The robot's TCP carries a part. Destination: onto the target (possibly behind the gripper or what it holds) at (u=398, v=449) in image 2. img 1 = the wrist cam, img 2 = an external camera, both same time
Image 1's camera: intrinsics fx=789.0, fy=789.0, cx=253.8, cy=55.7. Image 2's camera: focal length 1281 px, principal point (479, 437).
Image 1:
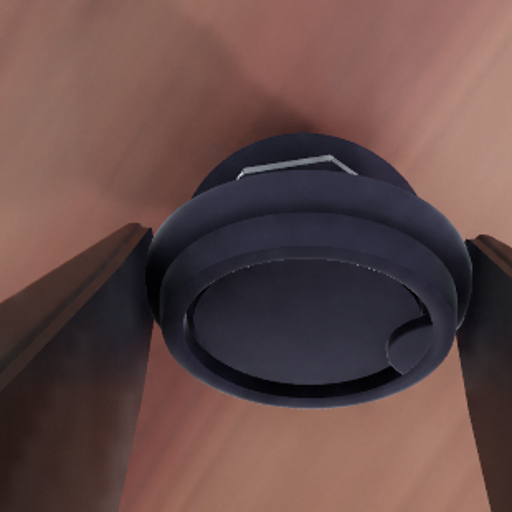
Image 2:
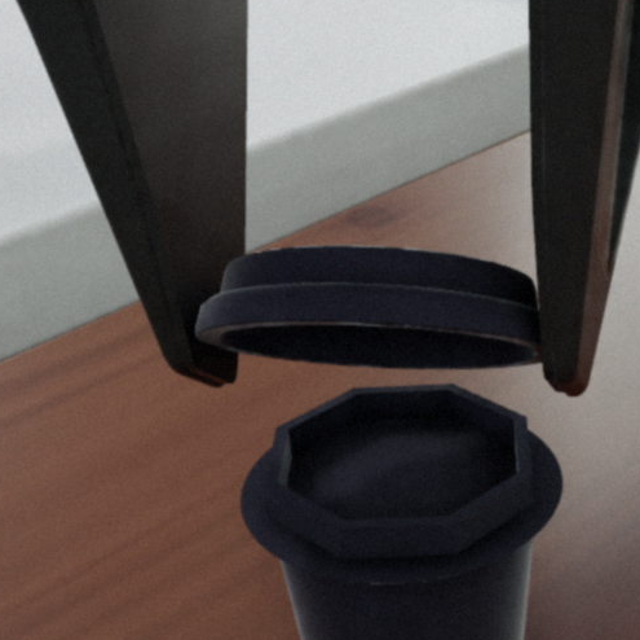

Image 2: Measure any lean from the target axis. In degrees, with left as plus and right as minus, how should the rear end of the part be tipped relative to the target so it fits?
+7°

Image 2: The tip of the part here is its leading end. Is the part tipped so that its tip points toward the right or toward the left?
Its tip points toward the left.

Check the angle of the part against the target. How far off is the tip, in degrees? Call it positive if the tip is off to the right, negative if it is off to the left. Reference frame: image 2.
-7°

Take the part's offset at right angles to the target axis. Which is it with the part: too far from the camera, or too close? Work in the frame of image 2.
Too close to the camera, 4 mm.

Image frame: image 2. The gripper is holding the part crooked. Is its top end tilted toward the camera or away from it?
away

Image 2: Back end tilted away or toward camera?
away

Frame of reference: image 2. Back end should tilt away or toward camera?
toward

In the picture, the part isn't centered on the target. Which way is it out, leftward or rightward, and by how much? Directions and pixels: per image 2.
Leftward, 1 mm
